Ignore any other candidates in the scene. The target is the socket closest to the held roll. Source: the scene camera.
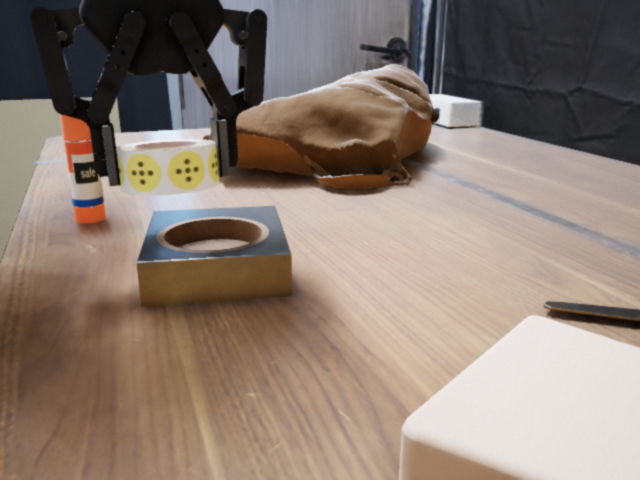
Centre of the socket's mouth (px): [213, 233]
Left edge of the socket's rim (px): [163, 236]
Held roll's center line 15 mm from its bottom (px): [168, 163]
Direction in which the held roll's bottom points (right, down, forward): [0.04, 0.96, 0.26]
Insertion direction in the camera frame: [0.00, 0.94, 0.34]
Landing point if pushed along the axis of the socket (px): [175, 239]
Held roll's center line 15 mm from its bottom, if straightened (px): [168, 163]
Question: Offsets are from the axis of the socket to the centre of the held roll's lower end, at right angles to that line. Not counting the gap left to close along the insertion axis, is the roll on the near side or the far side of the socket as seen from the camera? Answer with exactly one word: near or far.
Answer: near
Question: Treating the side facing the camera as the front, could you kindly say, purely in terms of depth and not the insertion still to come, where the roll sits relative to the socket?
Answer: In front of it
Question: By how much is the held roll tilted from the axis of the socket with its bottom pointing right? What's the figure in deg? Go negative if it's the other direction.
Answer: 1
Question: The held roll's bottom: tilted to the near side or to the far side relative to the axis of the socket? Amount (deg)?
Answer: 5 degrees to the near side
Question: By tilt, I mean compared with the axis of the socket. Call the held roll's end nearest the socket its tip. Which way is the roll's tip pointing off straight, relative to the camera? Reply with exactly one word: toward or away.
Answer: toward
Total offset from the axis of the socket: 27.4 mm
